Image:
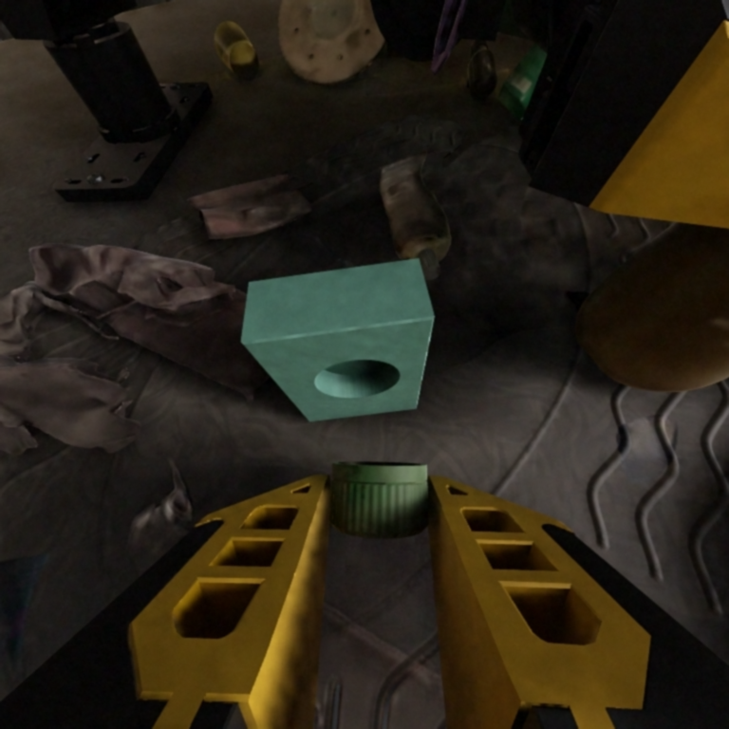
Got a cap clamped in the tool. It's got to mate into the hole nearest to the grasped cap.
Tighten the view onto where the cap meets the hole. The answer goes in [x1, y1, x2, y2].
[230, 320, 490, 580]
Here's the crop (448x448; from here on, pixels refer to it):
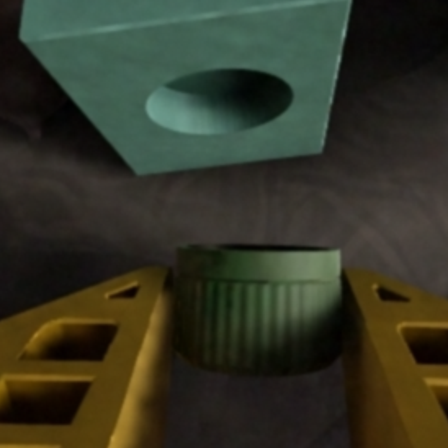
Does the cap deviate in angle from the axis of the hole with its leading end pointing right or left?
right
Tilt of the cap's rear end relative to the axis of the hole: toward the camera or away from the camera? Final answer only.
away
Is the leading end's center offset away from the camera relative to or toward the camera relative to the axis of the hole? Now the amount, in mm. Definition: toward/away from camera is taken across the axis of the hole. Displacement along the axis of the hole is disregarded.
0.3 mm toward
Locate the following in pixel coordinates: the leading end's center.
x=256, y=247
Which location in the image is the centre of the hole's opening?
x=220, y=105
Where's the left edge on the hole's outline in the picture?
x=147, y=113
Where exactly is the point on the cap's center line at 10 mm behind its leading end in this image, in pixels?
x=256, y=308
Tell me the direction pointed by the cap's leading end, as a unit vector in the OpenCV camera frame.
[0.02, -0.96, 0.29]
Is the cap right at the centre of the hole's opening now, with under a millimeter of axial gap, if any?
no
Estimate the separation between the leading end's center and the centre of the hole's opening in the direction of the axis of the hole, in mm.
28.6
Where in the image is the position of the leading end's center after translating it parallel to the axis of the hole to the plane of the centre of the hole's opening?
x=240, y=102
